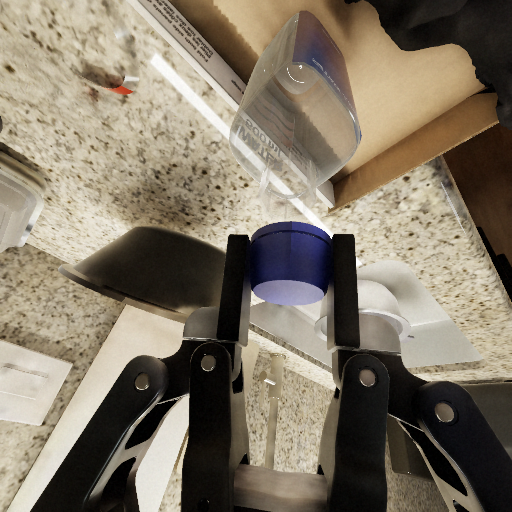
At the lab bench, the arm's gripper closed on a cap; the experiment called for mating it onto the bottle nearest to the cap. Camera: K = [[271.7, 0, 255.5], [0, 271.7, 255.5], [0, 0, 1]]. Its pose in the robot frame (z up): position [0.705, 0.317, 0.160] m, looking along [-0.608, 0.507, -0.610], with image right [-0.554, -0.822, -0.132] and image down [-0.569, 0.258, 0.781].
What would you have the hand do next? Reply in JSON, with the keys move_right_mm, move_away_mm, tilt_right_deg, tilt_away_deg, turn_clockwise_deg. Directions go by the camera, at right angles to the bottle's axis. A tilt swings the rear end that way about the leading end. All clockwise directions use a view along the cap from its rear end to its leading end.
{"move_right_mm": -3.1, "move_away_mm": -1.2, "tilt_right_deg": -1, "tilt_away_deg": -10, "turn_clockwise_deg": 0}
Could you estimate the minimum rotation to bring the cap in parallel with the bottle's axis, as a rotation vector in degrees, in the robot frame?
[4, 9, 0]
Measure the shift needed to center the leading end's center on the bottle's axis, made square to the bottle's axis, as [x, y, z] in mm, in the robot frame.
[2.7, 2.0, 0.0]
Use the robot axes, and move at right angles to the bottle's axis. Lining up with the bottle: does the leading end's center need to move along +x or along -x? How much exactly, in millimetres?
+x, 2.7 mm
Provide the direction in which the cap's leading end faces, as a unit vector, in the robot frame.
[0.15, -0.07, -0.99]
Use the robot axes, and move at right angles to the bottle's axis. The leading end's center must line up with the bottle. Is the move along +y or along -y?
+y
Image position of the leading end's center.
(290, 242)
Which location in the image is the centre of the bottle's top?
(286, 199)
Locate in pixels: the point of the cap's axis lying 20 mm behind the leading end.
(287, 290)
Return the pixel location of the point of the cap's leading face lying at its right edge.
(331, 245)
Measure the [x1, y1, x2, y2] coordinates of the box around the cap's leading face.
[250, 218, 332, 261]
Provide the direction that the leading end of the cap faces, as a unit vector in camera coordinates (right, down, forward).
[0.10, -0.88, 0.47]
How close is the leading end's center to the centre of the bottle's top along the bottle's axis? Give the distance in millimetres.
24.1 mm
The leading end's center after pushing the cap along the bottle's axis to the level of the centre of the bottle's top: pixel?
(293, 202)
